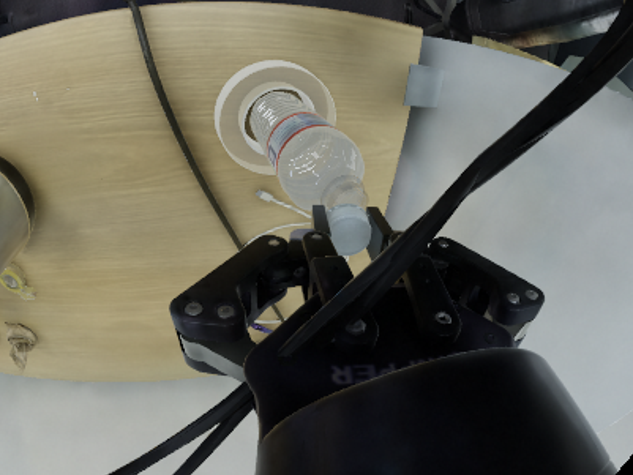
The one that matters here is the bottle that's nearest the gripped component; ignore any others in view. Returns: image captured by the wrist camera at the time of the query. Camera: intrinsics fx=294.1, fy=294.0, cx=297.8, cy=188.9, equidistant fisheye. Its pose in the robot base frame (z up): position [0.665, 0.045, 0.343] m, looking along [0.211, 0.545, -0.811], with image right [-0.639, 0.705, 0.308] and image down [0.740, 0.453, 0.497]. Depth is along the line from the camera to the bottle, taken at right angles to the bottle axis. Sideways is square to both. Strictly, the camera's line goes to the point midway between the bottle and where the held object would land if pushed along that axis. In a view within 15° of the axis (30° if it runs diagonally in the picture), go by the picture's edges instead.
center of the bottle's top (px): (351, 206)
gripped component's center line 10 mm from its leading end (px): (347, 235)
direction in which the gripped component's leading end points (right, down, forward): [-0.01, -0.41, 0.91]
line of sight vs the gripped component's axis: 32°
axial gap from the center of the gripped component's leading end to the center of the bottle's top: 14 mm
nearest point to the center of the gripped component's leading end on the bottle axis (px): (361, 218)
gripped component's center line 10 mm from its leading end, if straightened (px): (352, 236)
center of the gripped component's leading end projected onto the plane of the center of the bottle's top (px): (335, 212)
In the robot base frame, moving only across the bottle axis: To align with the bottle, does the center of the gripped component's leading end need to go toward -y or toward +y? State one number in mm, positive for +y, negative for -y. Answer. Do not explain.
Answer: 6
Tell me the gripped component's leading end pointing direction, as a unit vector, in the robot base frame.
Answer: [-0.10, 0.31, -0.95]
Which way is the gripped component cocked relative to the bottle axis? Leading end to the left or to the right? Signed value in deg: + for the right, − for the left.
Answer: 10
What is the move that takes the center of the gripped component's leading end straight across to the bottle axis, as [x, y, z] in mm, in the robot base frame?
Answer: [-8.8, 6.2, 0.0]
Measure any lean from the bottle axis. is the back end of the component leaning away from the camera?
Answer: no
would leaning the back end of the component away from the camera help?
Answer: yes
